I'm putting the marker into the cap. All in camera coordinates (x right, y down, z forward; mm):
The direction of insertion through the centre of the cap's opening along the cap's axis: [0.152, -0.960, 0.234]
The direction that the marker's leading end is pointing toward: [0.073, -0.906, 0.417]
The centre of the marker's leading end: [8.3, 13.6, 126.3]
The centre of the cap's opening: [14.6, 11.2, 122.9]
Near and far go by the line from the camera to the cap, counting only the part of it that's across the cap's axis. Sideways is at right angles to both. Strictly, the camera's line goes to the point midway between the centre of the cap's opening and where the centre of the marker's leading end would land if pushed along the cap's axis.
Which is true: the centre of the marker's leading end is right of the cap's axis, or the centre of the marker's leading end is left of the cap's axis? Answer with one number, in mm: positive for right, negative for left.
-6.2
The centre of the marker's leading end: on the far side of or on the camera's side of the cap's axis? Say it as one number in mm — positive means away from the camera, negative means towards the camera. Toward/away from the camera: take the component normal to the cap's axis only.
+3.4
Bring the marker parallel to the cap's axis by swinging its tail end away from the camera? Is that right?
Yes
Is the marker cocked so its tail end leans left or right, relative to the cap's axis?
Right
